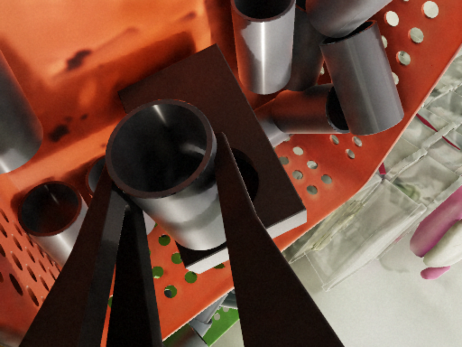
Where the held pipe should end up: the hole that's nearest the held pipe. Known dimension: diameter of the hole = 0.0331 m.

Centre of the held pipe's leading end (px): (202, 211)
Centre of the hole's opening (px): (219, 182)
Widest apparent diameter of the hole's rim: 80 px
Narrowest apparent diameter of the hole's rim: 73 px
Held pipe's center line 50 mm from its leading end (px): (164, 154)
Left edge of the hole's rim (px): (180, 185)
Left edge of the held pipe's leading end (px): (165, 213)
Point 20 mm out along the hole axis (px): (208, 166)
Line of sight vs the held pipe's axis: 23°
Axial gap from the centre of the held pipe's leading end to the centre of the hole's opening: 5.9 mm
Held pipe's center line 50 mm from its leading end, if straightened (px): (159, 168)
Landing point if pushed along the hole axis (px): (206, 215)
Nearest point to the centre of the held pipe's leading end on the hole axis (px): (216, 178)
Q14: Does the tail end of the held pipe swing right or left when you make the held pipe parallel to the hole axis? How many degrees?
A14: Left, 1°
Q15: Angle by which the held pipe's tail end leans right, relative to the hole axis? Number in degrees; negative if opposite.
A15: 1
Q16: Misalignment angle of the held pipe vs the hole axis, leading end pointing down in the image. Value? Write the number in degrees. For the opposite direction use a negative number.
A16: 5
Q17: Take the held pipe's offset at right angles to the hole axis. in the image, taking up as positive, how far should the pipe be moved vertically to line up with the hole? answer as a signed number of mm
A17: +13.7 mm
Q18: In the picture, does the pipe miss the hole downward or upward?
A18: It misses downward in the picture.
